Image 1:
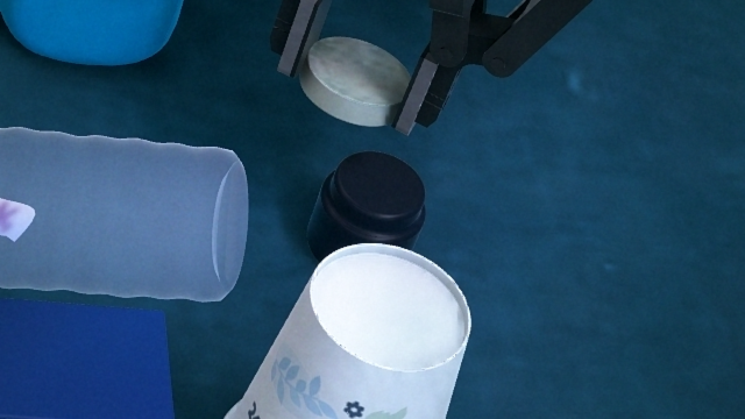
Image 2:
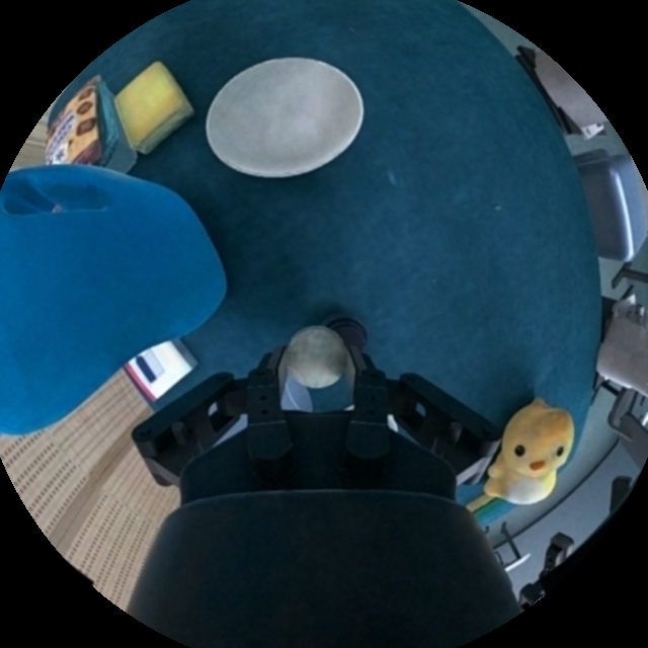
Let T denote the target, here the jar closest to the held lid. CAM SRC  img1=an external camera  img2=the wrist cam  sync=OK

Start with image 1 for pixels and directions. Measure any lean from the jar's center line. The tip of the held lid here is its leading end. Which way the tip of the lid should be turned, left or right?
It should be turned to the right.
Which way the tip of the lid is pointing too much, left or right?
It points too much to the left.
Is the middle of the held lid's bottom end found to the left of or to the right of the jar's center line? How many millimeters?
left, 21.6 mm
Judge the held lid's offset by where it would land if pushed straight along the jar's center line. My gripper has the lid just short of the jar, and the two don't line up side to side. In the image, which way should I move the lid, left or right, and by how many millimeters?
Right, 21.6 mm
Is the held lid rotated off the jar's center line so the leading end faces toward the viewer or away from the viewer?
toward
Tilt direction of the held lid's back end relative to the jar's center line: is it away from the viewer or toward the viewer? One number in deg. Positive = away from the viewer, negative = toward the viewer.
8
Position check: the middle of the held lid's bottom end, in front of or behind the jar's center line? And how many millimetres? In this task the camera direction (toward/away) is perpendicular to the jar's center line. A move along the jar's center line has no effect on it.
behind, 7.8 mm
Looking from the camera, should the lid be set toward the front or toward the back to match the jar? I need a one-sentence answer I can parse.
It should be set toward the front.
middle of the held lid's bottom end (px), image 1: [351, 92]
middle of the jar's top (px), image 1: [381, 182]
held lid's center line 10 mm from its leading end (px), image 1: [360, 70]
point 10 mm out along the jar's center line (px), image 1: [388, 163]
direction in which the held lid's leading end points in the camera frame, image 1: [-0.32, 0.75, 0.58]
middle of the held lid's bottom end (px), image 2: [316, 354]
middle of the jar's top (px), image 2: [345, 345]
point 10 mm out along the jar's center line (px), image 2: [346, 350]
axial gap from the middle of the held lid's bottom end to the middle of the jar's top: 29.3 mm
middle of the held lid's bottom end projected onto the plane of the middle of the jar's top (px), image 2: [317, 339]
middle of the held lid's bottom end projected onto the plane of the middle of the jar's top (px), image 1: [331, 148]
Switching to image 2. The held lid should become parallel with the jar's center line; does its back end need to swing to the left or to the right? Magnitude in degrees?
left, 2°
